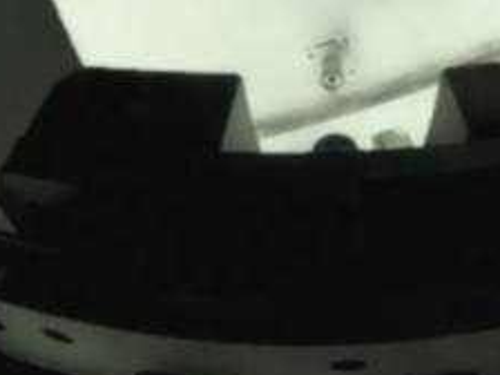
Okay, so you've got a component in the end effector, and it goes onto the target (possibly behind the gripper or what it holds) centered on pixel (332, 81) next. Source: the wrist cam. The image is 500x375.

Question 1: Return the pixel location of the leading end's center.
(335, 150)

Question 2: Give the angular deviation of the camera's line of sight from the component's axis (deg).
38 degrees

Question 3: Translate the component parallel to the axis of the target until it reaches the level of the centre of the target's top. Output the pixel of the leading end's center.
(333, 96)

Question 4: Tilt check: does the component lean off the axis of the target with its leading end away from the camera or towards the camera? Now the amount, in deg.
Hard to tell from this view: somewhere between 28 degrees towards and 2 degrees away. I'd look again from closer, or from another side.

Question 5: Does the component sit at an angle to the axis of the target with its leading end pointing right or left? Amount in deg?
Can't tell exactly from this view: probably between 5 degrees left and 25 degrees right. I'd look again from closer, or from another side.

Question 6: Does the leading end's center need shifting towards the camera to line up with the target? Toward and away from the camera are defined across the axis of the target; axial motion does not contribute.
yes

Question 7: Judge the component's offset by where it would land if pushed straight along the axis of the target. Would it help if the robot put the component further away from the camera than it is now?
No
